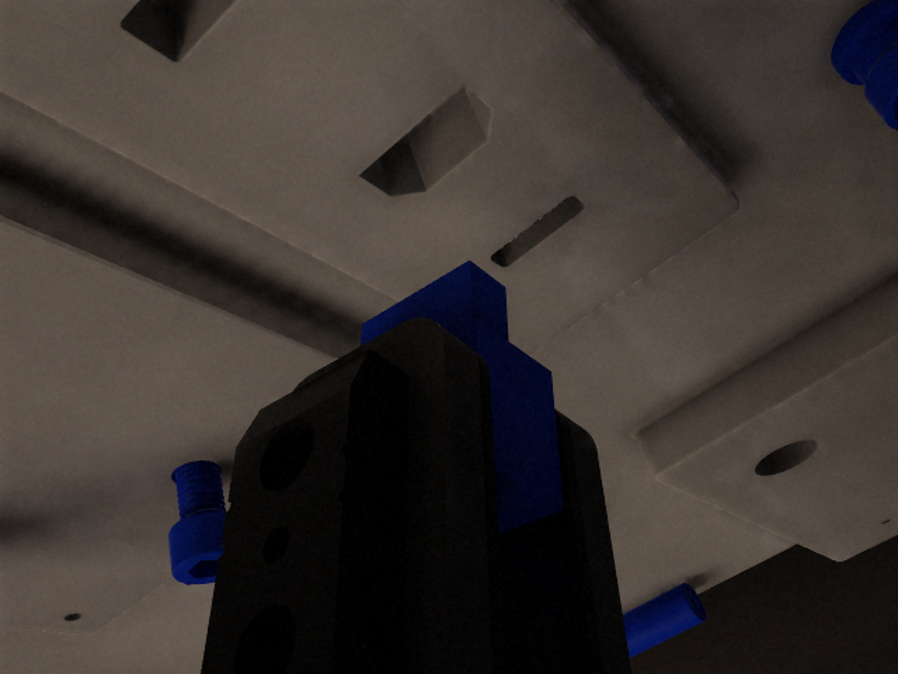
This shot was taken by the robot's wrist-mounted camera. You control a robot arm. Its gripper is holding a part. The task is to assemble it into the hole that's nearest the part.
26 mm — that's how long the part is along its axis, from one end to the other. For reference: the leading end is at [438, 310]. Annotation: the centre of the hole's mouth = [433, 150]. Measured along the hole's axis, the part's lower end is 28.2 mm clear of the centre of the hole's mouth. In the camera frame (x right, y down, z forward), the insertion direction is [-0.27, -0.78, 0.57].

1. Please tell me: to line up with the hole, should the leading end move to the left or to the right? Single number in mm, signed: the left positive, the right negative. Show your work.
Leading end at [438, 310], hole at [433, 150]
Gap along the axis ≈ 28.2 mm
Pushed straight in, it lands at [382, 147]
Its miss has a component of 47.7 px to the left
Scale that way ≈ 7.52 px/mm
Offset = 47.7 / 7.52 = 6.3 mm
=> -6.3

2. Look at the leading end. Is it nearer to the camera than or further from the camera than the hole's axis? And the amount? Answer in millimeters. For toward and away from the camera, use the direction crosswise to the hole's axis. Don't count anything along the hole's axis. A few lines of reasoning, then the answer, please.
Leading end at [438, 310], hole at [433, 150]
Gap along the axis ≈ 28.2 mm
Pushed straight in, it lands at [382, 147]
Its miss has a component of 20.7 px nearer to the camera
Scale that way ≈ 5.6 px/mm
Offset = 20.7 / 5.6 = 3.7 mm
=> 3.7 mm nearer

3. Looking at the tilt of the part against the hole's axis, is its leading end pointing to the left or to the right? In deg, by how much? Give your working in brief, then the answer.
Leading end at [438, 310]
10 mm back along its center line: [438, 384]
If it were straight, that would be at [462, 381]
The difference has a component of 23.8 px to the left
At about 9.34 px/mm, that's 23.8 / 9.34 = 2.5 mm
Its rear end leans asin(2.5 / 10) = 14° that way, so its leading end points to the right
=> 14° right

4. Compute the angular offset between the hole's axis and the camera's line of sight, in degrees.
44

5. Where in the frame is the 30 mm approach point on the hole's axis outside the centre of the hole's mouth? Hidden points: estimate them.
[501, 321]

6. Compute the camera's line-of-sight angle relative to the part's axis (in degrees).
51

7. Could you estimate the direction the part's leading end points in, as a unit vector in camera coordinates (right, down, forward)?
[0.00, -0.80, 0.60]

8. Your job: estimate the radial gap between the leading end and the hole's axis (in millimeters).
7.3
